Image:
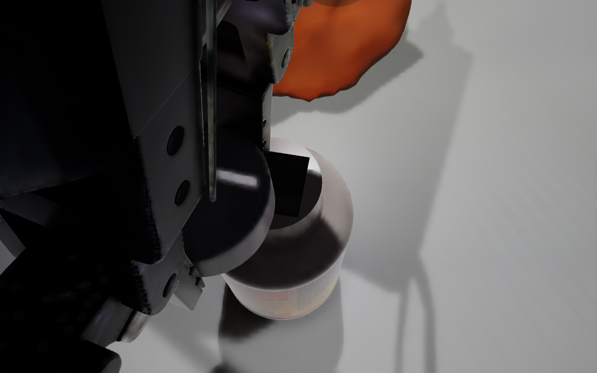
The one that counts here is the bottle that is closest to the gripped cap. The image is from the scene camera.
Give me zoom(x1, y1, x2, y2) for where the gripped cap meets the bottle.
zoom(10, 3, 380, 373)
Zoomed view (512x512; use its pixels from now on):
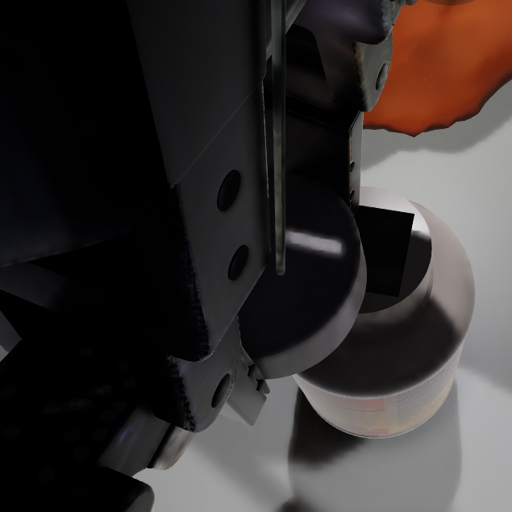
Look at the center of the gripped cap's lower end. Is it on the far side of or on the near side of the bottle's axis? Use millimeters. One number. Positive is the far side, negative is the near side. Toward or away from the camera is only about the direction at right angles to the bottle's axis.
-7.8
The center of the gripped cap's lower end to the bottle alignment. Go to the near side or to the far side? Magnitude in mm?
7.8 mm to the far side
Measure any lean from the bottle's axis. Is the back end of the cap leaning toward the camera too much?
No
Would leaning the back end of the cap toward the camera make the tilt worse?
No
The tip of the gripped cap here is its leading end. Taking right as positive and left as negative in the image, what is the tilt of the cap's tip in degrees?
2°
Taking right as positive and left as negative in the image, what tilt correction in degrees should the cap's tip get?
-2°
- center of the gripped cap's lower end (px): (274, 292)
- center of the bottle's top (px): (360, 246)
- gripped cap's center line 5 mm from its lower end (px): (267, 281)
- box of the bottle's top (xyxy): [289, 185, 432, 314]
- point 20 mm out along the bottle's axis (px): (354, 201)
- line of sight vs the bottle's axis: 27 degrees
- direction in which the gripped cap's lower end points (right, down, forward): [0.06, 0.47, 0.88]
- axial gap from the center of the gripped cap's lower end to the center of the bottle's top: 7.3 mm
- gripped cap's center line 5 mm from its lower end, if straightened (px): (269, 282)
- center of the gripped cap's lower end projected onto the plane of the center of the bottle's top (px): (280, 305)
